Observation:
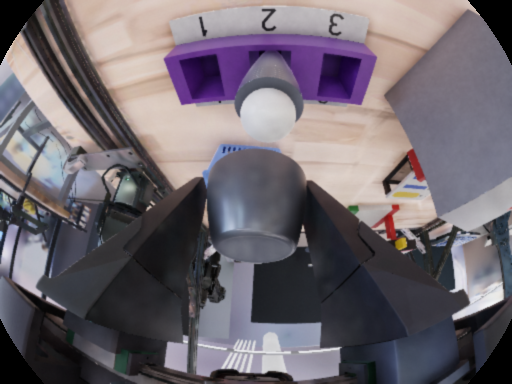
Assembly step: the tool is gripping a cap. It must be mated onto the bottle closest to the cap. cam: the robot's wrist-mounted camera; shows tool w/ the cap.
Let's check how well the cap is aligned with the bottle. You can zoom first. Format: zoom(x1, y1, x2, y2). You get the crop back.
zoom(190, 90, 380, 280)
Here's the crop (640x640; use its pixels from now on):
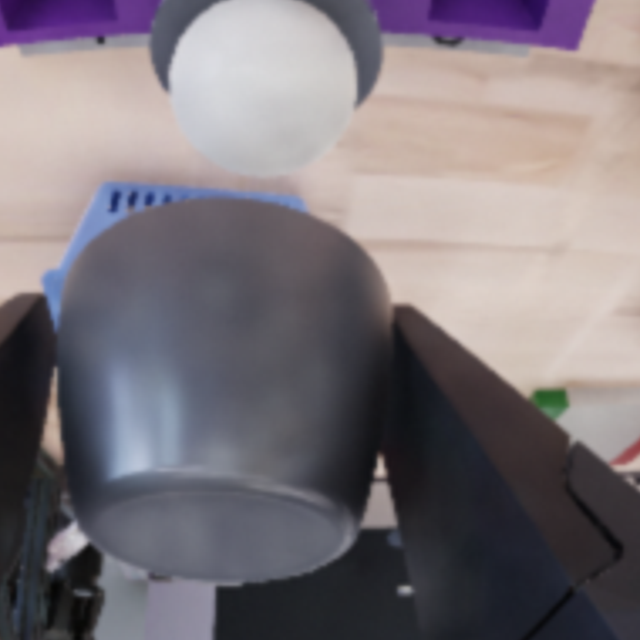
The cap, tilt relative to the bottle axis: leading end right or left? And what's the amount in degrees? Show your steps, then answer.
Leading end at (225, 325)
30 mm back along its center line: (217, 532)
If it were straight, that would be at (213, 546)
The difference has a component of 4.9 px right
At about 8.74 px/mm, that's 4.9 / 8.74 = 0.6 mm
Its rear end leans asin(0.6 / 30) = 1° that way, so its leading end points left
Answer: left, 1°
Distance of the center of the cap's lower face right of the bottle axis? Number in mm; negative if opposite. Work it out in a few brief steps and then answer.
Leading end at (225, 325), bottle at (261, 148)
Gap along the axis ≈ 33.1 mm
Pushed straight on, it lands at (235, 150)
Its miss has a component of 25.3 px left
Scale that way ≈ 6.12 px/mm
Offset = 25.3 / 6.12 = 4.1 mm
Answer: -4.1
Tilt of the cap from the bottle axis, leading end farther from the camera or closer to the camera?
farther
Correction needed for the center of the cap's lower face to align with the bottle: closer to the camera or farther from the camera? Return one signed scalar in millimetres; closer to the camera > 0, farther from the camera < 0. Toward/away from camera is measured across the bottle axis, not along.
+0.6
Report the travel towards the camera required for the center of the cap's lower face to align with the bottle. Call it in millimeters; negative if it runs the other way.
+0.6
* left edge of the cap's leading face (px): (63, 321)
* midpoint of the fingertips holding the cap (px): (225, 315)
